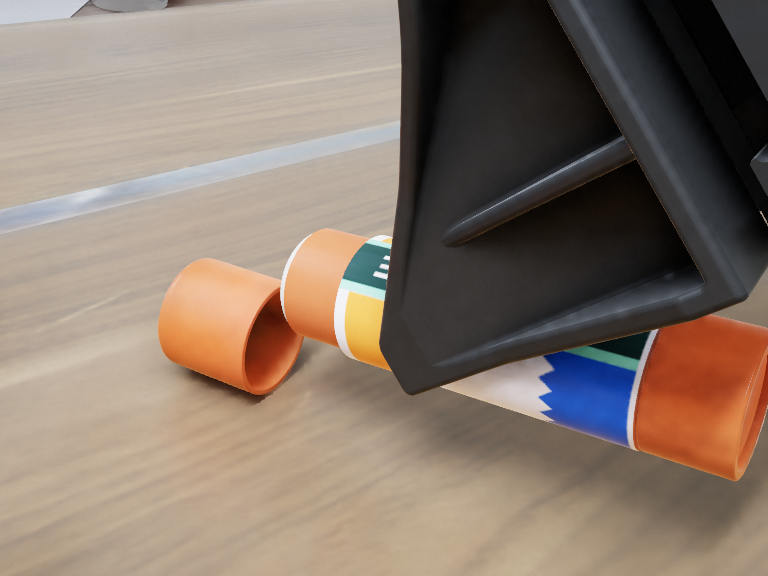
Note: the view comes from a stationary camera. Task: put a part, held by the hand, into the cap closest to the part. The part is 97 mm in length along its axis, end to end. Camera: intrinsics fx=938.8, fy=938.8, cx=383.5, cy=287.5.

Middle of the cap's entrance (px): [276, 339]
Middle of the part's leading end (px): [309, 280]
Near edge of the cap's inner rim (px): [250, 332]
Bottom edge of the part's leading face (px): [294, 328]
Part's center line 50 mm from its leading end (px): [510, 336]
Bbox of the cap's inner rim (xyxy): [244, 288, 305, 390]
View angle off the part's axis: 56°
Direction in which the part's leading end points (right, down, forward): [-0.84, -0.23, 0.50]
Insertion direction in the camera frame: [-0.88, -0.27, 0.40]
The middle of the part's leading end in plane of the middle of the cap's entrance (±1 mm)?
No
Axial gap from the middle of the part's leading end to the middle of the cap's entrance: 7.6 mm
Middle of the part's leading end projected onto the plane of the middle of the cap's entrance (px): [281, 271]
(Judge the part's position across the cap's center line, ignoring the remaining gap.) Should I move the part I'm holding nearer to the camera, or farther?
I should move it farther.
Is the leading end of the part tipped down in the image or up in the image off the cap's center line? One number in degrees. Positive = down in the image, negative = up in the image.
1
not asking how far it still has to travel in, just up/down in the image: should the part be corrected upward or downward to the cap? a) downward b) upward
a
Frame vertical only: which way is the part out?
Toward the top
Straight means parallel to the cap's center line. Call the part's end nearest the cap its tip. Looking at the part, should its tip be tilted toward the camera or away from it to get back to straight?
toward
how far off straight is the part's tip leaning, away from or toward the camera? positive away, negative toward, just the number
+7°
